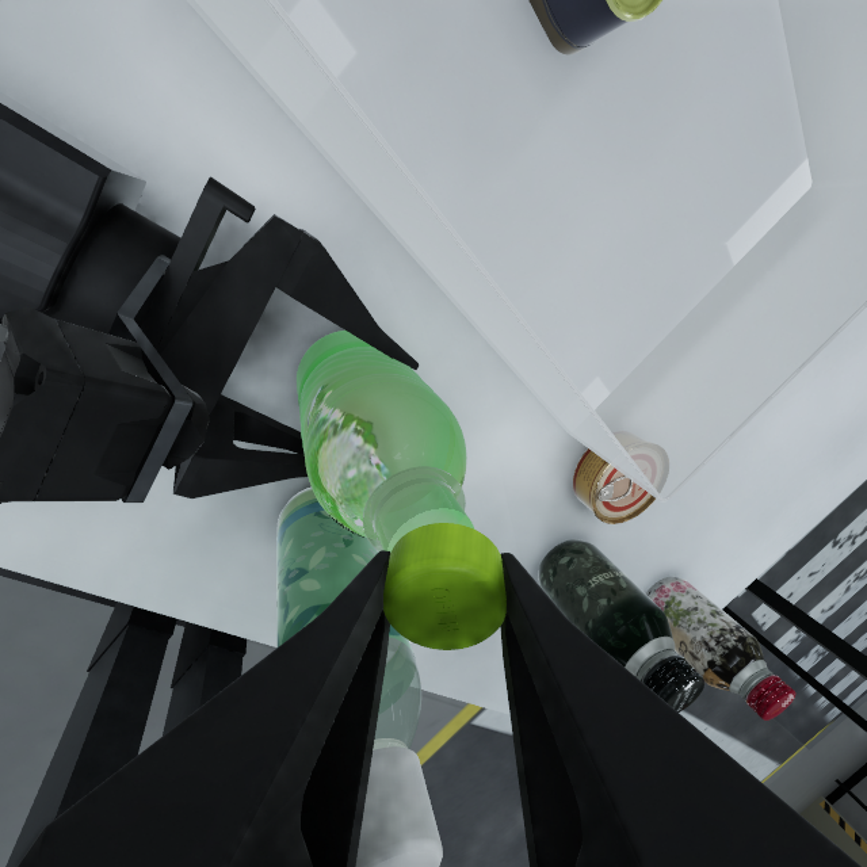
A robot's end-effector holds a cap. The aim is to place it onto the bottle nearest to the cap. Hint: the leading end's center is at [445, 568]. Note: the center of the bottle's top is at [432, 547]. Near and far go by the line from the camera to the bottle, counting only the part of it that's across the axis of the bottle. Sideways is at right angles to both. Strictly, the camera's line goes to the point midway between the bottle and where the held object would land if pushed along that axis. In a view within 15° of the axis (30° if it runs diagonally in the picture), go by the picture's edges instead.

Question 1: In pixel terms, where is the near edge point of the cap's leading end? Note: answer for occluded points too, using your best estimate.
[426, 524]
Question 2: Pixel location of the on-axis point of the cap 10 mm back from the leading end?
[444, 598]
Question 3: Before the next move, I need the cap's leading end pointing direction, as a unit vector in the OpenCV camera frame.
[0.05, -0.44, 0.89]
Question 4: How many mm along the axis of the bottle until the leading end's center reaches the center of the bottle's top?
6.0 mm
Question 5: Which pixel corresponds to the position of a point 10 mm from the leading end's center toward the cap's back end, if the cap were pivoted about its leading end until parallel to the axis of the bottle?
[460, 596]
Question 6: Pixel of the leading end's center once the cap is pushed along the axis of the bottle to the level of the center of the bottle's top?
[437, 553]
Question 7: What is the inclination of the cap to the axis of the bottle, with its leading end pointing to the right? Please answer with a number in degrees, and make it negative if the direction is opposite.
21.1
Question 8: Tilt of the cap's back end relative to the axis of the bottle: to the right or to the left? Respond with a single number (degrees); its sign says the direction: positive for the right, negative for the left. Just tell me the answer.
-21.1
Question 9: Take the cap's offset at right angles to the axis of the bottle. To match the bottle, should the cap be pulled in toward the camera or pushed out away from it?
Pulled in
